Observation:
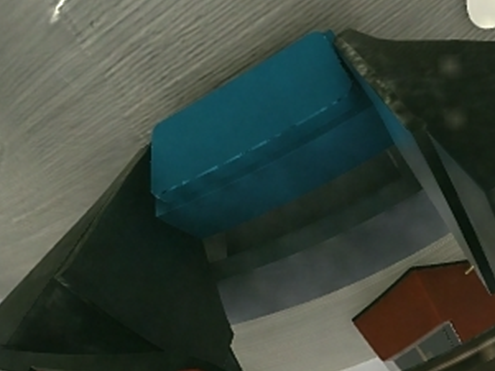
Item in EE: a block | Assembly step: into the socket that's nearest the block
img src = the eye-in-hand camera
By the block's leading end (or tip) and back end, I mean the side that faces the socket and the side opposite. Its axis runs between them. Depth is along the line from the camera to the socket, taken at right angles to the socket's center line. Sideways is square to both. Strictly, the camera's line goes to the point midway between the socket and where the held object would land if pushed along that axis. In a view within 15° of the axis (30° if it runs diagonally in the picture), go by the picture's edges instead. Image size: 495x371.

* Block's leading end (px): [281, 156]
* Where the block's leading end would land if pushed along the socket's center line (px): [300, 179]
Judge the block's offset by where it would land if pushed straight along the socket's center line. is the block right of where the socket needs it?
yes
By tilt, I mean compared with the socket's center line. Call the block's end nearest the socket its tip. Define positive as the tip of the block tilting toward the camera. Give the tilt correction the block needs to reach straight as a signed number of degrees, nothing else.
9
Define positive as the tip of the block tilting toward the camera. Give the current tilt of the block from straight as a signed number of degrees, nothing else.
-9
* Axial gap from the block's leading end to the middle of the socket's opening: 12.9 mm
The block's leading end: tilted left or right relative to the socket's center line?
Right
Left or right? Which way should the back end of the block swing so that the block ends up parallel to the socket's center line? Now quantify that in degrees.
6° right
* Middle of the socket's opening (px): [288, 188]
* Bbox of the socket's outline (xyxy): [202, 109, 404, 265]
